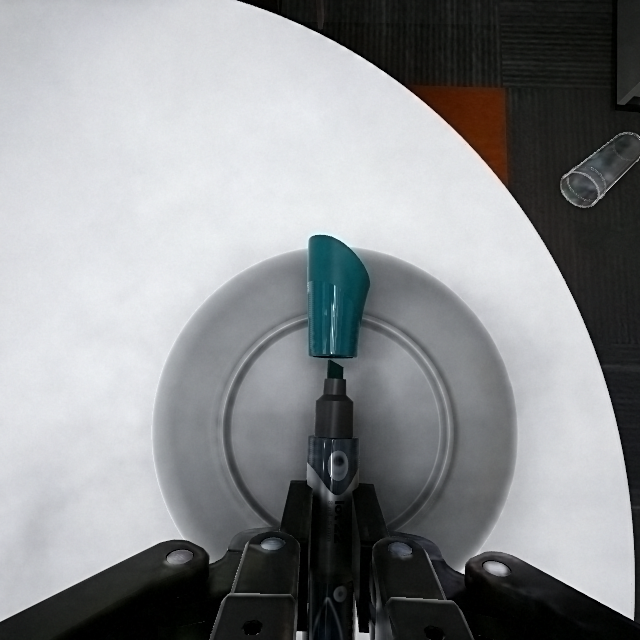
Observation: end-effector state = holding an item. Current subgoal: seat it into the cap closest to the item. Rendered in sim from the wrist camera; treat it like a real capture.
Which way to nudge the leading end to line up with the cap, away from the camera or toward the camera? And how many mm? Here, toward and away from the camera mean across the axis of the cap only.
Can't tell exactly from this view: somewhere between 16.0 mm toward and 7.0 mm away. I'd look again from closer, or from another side.
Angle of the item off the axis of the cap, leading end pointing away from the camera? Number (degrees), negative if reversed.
3
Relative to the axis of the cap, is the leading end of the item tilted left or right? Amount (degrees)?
0°
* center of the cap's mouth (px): [332, 357]
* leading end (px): [333, 360]
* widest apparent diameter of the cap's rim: 41 px
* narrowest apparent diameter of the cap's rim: 3 px
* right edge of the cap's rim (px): [353, 357]
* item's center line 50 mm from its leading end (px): [328, 523]
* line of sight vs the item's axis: 84°
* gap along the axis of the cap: 1.2 mm
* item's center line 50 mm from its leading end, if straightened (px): [328, 521]
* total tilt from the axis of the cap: 3°
